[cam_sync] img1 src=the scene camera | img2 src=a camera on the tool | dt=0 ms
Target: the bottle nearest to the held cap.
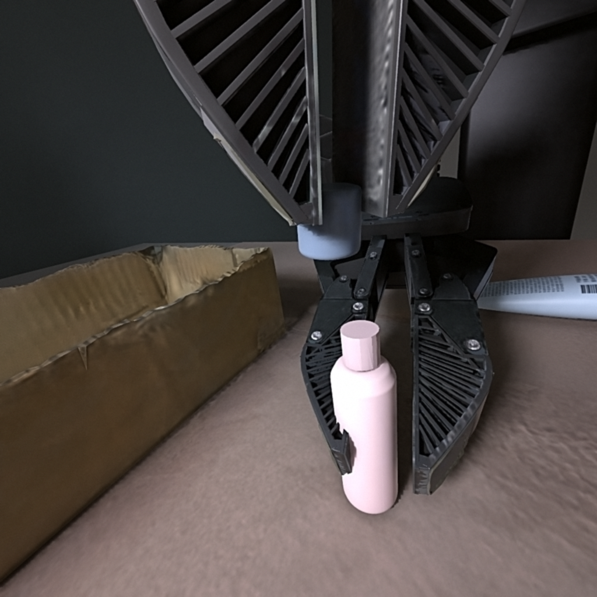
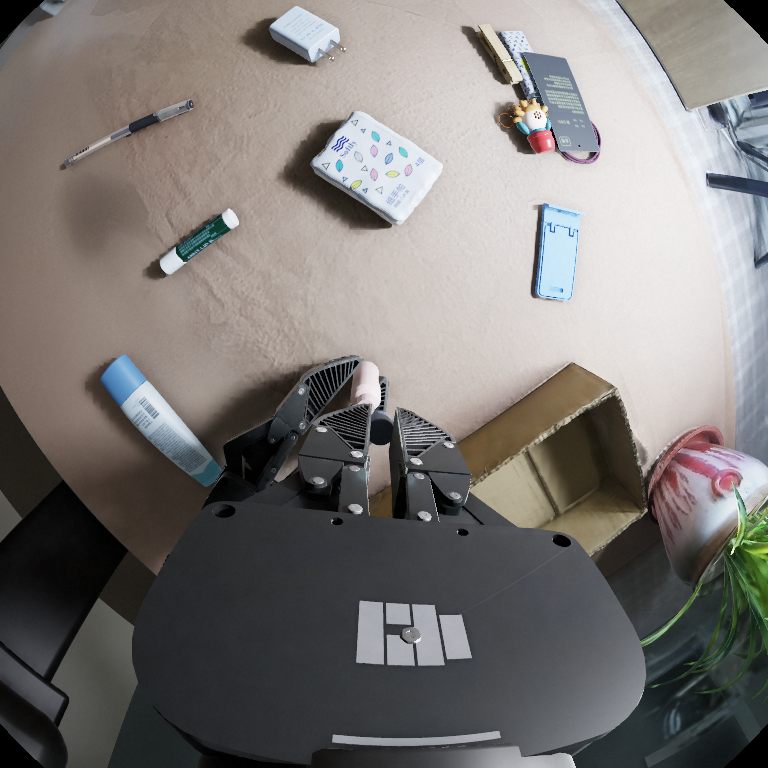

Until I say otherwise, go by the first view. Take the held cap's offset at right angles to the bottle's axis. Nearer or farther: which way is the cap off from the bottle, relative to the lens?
Nearer
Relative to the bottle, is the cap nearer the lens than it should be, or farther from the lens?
Nearer
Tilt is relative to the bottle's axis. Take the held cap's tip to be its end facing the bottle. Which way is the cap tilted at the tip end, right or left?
Left
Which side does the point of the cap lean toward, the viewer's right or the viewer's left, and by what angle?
The viewer's left, 4°
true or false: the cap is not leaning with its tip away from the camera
false
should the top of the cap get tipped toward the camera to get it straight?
no
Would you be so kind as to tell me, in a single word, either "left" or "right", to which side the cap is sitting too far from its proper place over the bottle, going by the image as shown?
left
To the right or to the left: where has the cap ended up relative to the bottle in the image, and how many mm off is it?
To the left, 6.4 mm
